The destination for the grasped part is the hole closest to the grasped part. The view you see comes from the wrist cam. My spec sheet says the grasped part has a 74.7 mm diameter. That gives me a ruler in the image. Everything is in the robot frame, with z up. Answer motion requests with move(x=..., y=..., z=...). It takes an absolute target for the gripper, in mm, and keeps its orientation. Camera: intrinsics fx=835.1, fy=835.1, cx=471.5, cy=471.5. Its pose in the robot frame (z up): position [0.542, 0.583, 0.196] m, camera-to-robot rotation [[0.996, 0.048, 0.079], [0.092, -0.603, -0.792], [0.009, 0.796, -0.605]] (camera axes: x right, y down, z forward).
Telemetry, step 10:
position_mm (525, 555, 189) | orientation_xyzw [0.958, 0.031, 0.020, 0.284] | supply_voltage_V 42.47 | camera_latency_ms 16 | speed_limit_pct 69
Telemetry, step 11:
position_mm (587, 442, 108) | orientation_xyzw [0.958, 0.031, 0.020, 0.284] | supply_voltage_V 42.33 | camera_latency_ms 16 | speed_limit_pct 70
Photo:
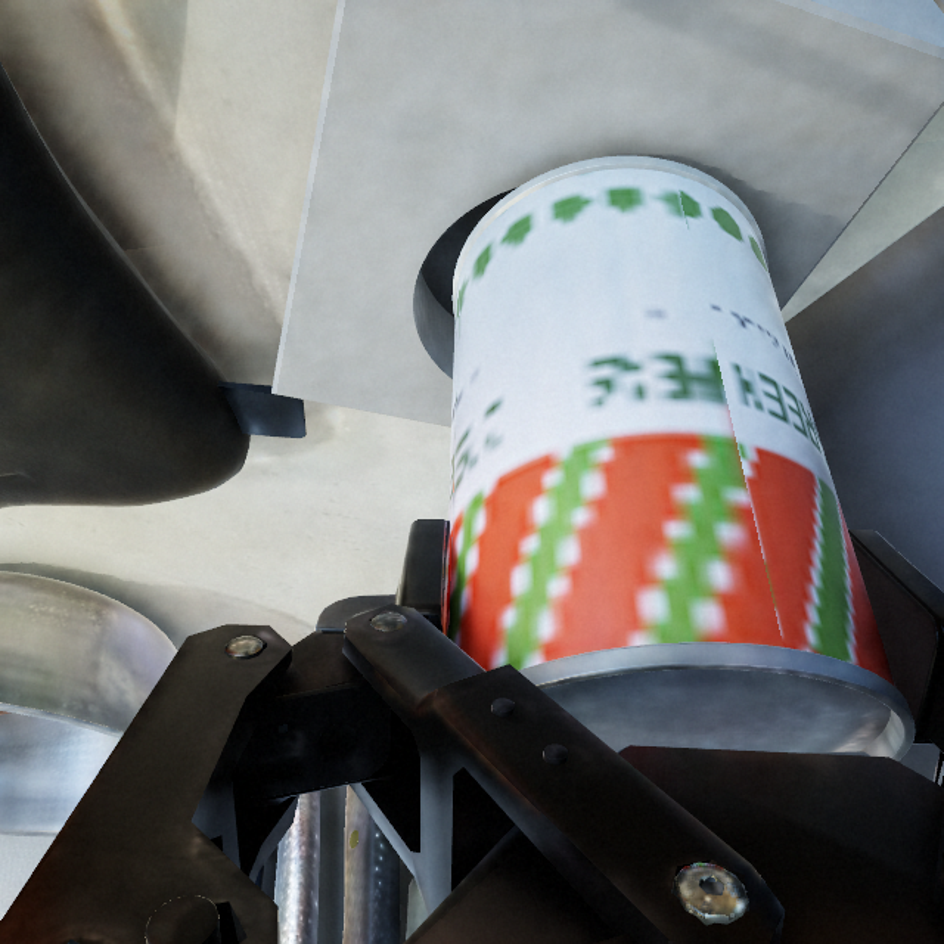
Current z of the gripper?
108

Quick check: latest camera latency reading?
16 ms

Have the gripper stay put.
move(x=587, y=442, z=108)

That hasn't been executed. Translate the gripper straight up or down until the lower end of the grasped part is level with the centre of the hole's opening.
move(x=587, y=442, z=105)
